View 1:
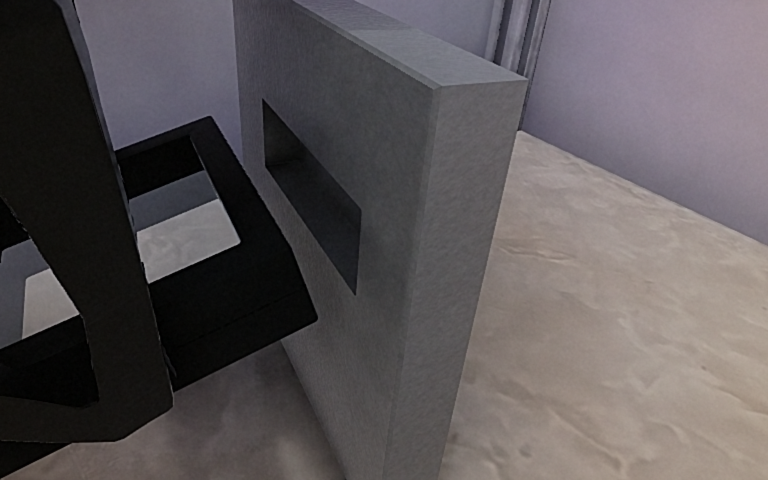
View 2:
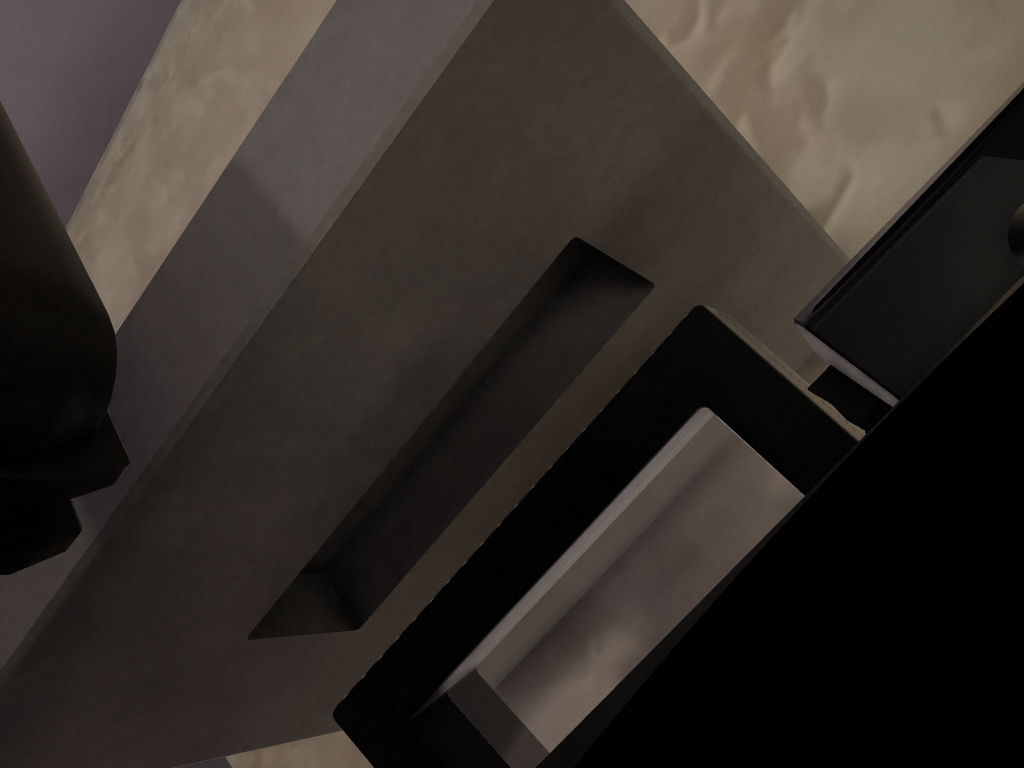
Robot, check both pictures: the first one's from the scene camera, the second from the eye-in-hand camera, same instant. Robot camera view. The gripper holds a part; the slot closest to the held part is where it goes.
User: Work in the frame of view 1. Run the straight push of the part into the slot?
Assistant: Not yet. Tilt the part's rear end 14 degrees up in the image and 8 degrees toward the camera, pivoting on its leading end. Move the part 3.3 mm up in the image and 2.9 mm away from the camera. Then push it straight in.
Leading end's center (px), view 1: (258, 202)
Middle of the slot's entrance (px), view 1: (302, 183)
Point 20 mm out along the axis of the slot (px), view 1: (224, 194)
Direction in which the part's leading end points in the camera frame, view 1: [0.88, -0.41, 0.24]
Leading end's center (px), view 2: (527, 511)
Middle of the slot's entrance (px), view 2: (449, 463)
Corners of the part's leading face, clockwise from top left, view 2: (698, 299), (725, 310), (406, 662), (326, 715)
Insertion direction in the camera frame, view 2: [-0.56, -0.66, 0.51]
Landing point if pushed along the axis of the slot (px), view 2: (474, 442)
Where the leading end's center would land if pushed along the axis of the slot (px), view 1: (307, 195)
